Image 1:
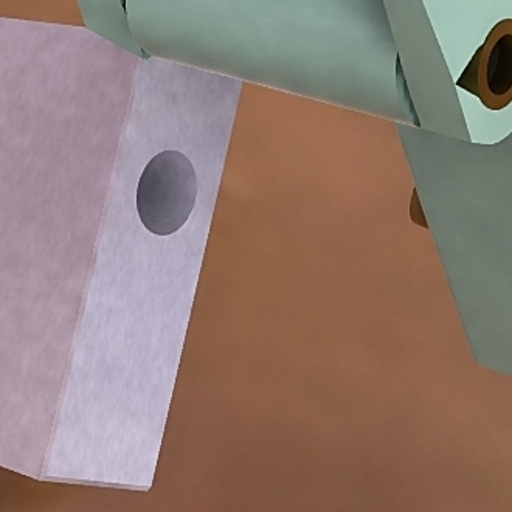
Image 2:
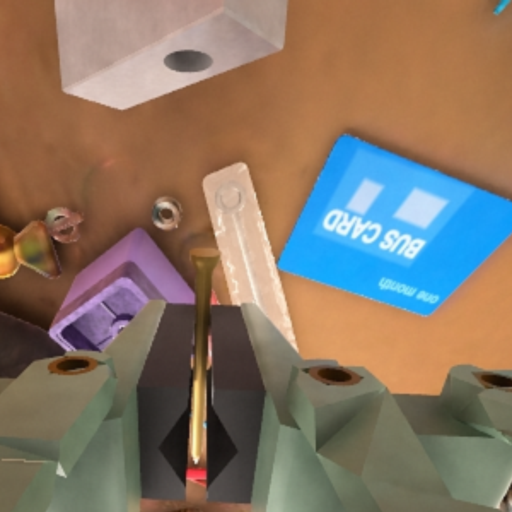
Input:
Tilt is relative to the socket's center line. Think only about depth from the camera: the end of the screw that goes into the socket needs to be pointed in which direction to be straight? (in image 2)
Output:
Away from the camera

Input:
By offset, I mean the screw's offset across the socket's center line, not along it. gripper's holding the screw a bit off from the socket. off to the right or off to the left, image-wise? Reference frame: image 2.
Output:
to the right

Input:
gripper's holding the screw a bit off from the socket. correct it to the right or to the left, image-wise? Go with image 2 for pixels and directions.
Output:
to the left

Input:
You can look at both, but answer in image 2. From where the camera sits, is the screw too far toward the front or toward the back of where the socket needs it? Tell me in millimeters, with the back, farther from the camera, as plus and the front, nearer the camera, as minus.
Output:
-3 mm
